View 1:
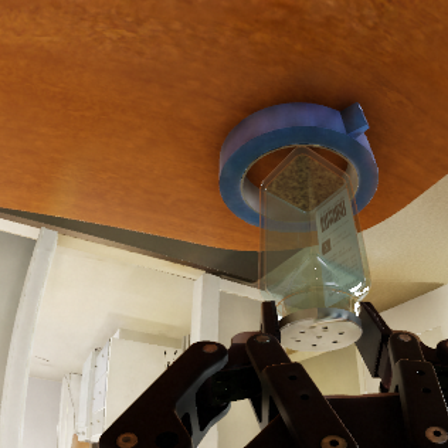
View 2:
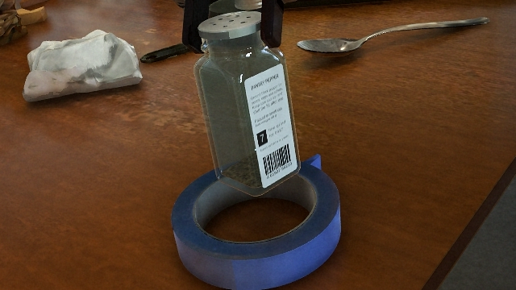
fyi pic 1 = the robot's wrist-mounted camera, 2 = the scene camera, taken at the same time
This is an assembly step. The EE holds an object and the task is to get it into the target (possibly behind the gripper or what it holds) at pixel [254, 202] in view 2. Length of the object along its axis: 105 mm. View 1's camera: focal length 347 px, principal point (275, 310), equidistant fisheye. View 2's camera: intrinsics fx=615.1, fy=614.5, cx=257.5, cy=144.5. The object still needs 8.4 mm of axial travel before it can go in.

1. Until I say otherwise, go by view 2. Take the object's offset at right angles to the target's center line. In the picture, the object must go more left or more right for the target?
More left
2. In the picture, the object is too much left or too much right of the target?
Too much right
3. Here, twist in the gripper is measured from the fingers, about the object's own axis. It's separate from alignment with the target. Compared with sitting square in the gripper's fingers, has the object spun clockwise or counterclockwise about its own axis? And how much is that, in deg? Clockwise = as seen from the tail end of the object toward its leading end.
clockwise, 33°
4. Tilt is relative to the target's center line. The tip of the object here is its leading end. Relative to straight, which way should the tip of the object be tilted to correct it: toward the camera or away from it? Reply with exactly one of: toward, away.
away
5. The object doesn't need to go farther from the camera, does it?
No, it doesn't.
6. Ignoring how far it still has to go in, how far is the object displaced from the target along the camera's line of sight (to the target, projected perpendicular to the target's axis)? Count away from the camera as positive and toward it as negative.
+16.5 mm
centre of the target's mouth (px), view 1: (300, 188)
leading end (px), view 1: (304, 179)
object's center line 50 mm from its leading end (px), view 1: (310, 240)
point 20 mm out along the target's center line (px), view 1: (302, 210)
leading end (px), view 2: (259, 175)
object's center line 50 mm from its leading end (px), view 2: (246, 106)
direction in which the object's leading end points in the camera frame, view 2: [0.16, 0.88, 0.44]
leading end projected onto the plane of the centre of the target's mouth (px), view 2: (260, 186)
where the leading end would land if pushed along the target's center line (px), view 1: (303, 169)
